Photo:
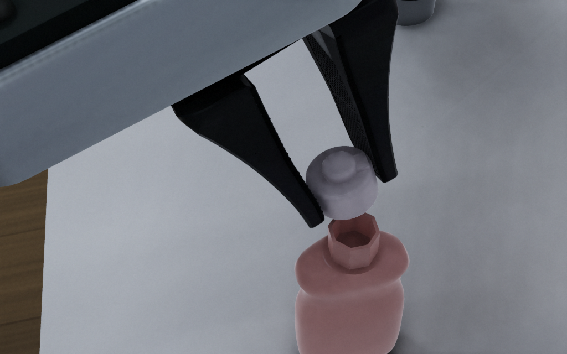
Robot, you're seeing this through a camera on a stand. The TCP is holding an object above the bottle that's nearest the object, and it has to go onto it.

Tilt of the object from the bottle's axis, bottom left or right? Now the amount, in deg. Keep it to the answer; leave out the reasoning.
13° right
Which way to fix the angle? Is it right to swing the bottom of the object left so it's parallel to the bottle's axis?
yes
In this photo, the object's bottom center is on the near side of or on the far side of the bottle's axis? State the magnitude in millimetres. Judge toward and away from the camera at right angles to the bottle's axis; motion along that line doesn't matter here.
9.4 mm to the far side
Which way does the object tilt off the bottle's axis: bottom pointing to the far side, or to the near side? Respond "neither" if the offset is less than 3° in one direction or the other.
neither
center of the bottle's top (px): (353, 229)
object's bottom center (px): (346, 193)
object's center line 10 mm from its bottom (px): (340, 178)
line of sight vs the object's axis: 38°
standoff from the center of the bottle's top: 10.2 mm
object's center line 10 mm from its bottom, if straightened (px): (346, 177)
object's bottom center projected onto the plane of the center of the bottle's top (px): (345, 209)
